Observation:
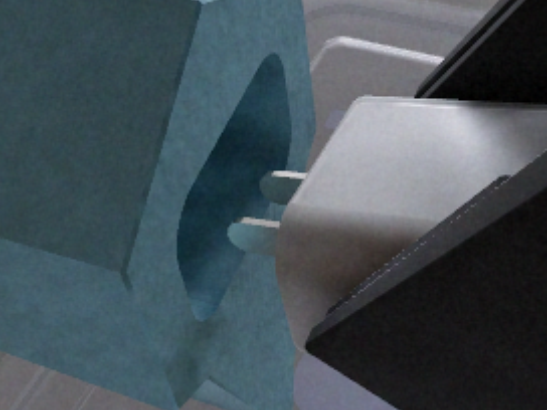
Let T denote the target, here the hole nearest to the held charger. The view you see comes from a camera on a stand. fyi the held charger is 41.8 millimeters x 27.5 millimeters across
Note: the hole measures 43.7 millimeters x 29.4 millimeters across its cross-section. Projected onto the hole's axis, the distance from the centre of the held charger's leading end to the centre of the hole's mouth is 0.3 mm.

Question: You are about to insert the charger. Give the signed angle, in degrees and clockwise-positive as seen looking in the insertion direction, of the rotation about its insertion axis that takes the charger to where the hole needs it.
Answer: -10°

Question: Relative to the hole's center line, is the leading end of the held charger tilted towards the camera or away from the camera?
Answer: Away

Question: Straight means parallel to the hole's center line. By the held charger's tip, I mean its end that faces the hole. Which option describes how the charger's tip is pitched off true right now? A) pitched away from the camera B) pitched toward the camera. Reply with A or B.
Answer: A

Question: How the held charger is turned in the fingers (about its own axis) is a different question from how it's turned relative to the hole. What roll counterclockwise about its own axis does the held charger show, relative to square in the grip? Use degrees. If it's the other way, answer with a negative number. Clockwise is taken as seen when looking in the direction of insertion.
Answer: -8

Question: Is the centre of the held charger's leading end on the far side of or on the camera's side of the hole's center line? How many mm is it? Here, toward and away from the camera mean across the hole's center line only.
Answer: Far side, 4 mm

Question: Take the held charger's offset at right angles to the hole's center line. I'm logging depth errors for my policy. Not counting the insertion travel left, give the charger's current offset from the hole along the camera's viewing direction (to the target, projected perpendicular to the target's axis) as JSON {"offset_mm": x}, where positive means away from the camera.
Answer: {"offset_mm": 4}

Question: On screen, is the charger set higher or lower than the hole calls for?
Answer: lower

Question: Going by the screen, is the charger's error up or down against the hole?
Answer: The error is down on the screen.

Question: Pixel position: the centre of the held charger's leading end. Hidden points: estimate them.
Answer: (245, 208)

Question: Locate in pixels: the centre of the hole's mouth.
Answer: (240, 185)

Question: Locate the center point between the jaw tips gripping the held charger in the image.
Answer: (435, 243)

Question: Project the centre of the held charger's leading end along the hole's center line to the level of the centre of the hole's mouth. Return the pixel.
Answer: (244, 208)

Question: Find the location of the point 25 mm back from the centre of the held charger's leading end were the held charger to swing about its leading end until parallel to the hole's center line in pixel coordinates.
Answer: (394, 243)

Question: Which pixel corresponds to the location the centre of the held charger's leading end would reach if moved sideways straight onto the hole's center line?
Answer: (242, 185)
